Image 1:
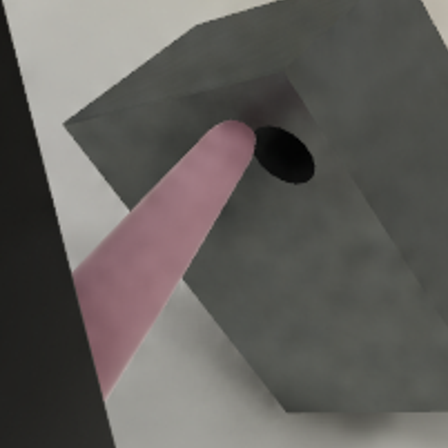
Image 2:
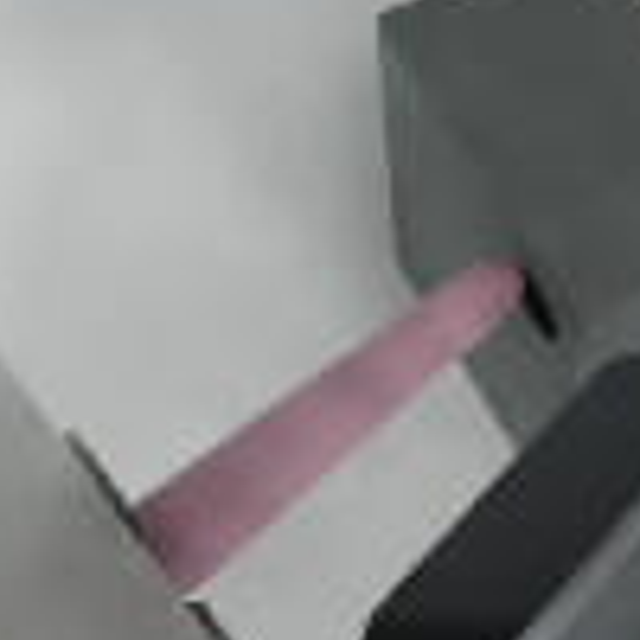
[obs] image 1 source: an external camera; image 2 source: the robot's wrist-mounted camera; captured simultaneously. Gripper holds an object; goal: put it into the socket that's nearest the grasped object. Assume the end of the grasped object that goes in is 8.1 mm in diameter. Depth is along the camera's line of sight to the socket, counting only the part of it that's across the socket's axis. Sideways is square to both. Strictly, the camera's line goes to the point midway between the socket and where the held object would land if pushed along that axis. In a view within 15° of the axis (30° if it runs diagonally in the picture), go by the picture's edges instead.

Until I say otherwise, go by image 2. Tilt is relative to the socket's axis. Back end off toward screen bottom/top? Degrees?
Toward screen bottom, 11°
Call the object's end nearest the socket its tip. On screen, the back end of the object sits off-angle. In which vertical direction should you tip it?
Up
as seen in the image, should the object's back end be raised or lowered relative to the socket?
it should be raised.
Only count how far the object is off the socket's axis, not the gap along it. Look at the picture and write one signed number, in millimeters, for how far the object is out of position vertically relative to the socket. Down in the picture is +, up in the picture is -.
-3.9 mm
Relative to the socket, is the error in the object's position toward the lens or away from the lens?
Toward the lens
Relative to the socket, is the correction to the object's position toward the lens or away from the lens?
Away from the lens
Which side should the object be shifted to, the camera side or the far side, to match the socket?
The far side, 3.8 mm.
